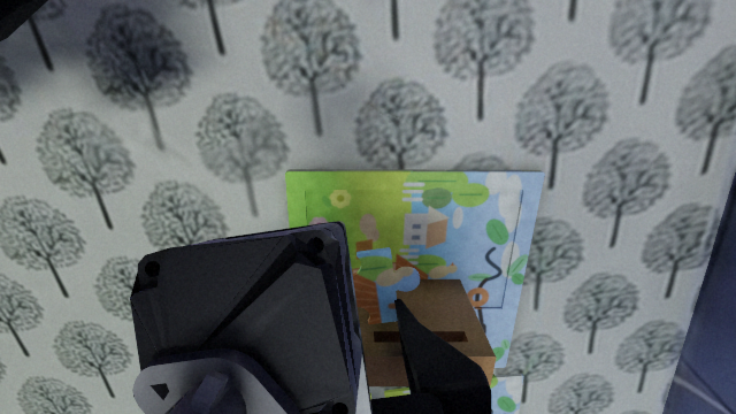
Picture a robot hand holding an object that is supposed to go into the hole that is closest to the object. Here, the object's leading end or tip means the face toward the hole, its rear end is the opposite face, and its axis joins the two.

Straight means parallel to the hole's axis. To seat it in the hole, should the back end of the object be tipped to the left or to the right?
right
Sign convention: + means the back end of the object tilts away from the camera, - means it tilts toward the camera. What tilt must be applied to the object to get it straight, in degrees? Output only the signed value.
+3.1
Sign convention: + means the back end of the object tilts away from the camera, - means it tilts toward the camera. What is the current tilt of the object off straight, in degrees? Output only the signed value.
-3.1
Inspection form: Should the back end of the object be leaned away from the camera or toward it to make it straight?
The back end should be leaned 3.1° away from the camera.
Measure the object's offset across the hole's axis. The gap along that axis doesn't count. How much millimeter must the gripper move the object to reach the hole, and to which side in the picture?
32 mm to the right
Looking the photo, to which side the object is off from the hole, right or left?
Left
